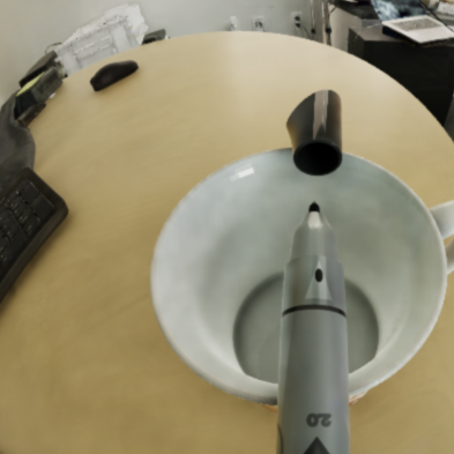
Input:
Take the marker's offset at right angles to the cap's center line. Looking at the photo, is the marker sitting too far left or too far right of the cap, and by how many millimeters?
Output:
Too far left, 0.7 mm
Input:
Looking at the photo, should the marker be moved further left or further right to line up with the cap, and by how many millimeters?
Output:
Further right, 0.7 mm
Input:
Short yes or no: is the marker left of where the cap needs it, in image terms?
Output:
Yes
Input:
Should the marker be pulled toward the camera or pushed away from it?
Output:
pulled
